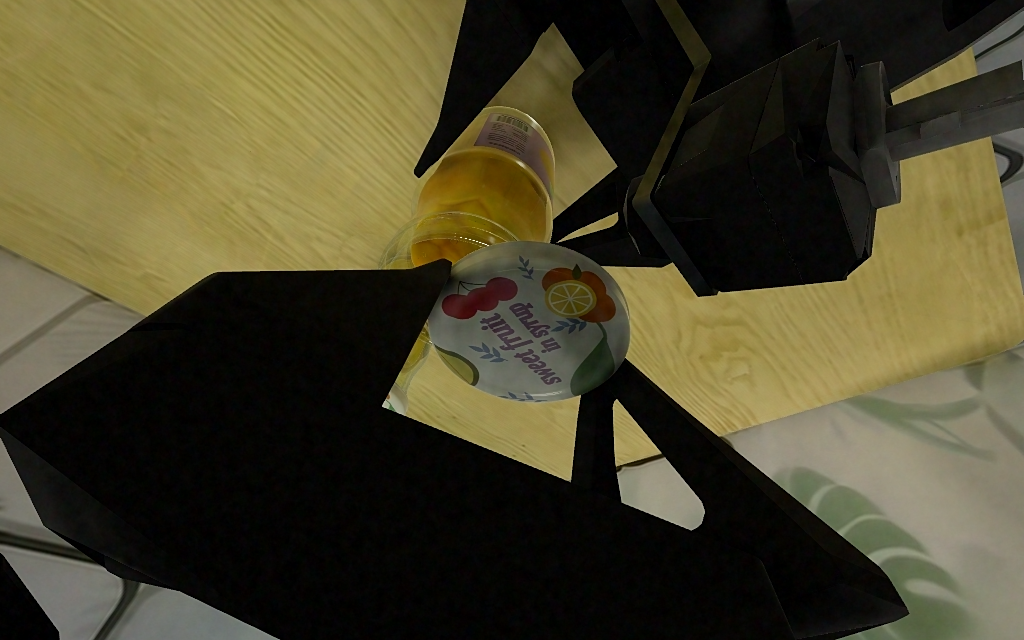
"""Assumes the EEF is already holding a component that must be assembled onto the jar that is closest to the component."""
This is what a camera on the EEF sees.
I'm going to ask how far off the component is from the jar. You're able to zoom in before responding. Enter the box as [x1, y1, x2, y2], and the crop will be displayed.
[240, 30, 780, 570]
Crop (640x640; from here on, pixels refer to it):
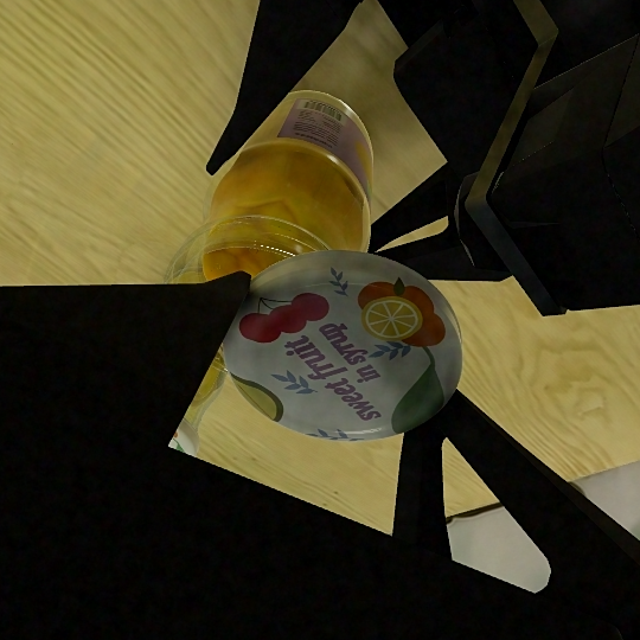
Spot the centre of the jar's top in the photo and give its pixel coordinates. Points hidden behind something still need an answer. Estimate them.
(256, 323)
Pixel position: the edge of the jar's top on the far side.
(248, 383)
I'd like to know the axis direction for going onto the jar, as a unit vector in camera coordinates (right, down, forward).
[0.10, -0.69, 0.72]
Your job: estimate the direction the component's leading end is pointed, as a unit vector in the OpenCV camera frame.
[0.11, -0.67, 0.73]
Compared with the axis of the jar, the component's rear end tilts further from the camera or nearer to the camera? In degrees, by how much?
nearer, 1°
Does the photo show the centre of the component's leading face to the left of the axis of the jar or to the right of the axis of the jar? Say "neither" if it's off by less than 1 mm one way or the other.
right
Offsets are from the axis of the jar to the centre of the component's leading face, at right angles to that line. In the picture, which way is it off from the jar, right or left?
right
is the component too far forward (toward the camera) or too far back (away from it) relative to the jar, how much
too far forward, 6.8 mm
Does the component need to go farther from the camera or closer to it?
Farther from the camera, by 6.8 mm.
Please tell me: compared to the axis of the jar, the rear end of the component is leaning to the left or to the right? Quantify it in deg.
left, 1°
